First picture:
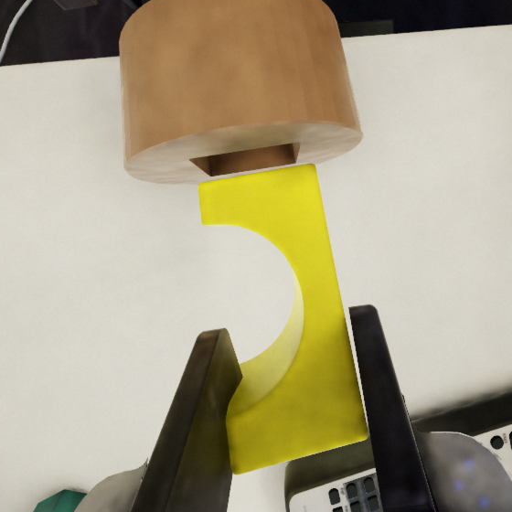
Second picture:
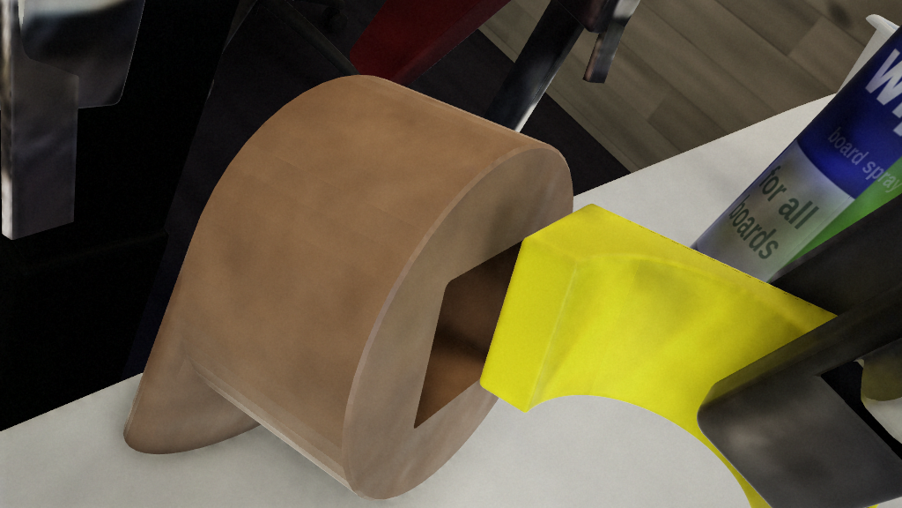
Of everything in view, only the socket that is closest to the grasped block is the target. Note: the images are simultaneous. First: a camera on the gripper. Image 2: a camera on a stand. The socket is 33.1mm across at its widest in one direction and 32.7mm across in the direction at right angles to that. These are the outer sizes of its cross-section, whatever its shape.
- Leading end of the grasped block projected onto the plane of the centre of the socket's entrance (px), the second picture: (497, 270)
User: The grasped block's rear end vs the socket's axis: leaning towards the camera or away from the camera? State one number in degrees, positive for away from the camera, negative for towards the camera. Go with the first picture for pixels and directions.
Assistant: 1
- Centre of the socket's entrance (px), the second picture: (477, 328)
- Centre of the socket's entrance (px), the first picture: (250, 161)
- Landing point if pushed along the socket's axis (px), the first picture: (253, 152)
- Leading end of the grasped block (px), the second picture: (534, 289)
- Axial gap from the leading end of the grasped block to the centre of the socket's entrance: 8.4 mm
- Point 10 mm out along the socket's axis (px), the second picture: (520, 352)
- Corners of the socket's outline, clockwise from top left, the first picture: (187, 159), (301, 141), (295, 163), (210, 177)
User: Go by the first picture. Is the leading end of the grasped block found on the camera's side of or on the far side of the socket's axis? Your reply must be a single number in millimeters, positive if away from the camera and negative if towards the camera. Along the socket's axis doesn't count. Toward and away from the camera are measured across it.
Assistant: -12.6
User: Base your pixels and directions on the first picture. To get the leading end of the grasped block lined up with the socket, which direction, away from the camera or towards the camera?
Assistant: Away
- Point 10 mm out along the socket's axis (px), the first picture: (254, 191)
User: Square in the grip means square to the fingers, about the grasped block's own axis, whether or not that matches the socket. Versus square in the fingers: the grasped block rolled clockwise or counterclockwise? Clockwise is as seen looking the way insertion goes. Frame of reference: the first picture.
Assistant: Clockwise
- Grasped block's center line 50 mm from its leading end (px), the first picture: (289, 374)
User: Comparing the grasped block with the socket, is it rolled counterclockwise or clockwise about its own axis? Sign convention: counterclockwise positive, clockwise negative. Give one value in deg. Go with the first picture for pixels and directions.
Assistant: -3
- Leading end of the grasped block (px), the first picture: (257, 179)
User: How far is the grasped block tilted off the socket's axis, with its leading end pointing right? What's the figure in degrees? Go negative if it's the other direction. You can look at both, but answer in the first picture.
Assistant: -1
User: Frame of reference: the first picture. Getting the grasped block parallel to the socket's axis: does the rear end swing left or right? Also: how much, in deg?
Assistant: Left, 1°
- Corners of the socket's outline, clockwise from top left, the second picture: (446, 283), (537, 231), (499, 362), (412, 432)
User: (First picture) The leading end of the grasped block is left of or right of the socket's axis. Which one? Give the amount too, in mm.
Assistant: Right, 1.6 mm
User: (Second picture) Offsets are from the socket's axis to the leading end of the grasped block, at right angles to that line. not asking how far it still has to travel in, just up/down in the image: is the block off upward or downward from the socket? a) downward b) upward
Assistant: b
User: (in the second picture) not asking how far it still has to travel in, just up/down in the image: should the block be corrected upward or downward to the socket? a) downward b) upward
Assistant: a
